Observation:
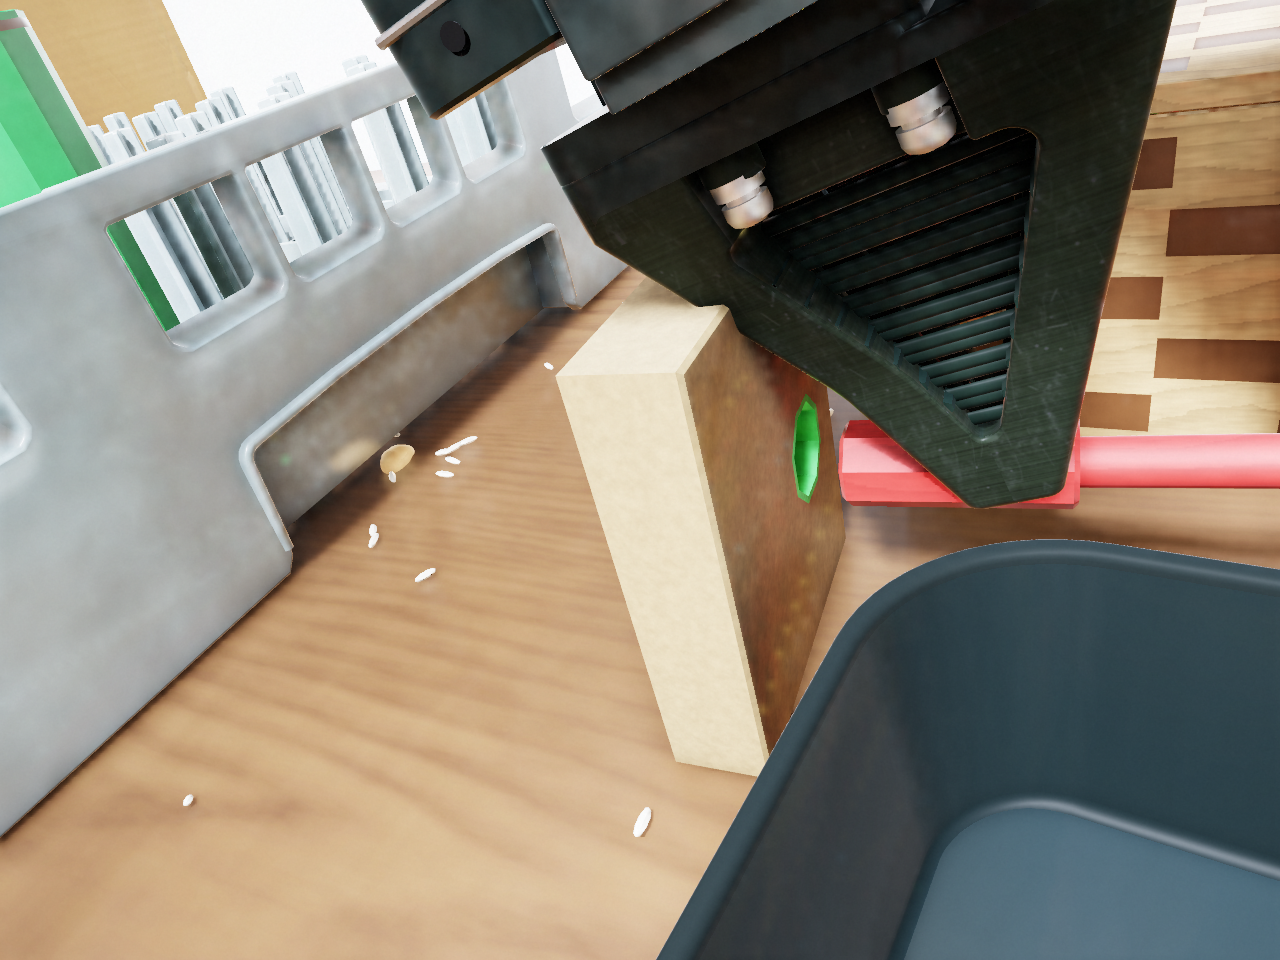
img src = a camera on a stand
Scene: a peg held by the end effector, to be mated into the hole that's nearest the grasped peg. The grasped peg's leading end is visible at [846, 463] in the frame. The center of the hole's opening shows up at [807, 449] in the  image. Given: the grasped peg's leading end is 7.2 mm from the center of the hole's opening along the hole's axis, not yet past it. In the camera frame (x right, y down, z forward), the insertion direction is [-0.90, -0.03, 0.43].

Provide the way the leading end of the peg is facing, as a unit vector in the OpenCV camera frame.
[-0.90, 0.00, 0.43]
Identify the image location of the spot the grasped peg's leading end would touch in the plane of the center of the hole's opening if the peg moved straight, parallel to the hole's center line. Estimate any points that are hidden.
[806, 462]
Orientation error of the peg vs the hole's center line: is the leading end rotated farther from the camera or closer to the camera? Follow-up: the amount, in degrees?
0 degrees
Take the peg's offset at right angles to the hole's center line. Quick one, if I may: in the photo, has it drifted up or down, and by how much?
Down, 2 mm
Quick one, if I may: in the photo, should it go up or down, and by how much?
Up, 2 mm
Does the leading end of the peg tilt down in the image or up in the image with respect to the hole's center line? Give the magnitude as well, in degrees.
1 degree down
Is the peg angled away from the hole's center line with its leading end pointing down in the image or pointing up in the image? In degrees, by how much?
1 degree down
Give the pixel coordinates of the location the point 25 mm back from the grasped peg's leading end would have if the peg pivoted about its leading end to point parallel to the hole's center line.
[1002, 466]
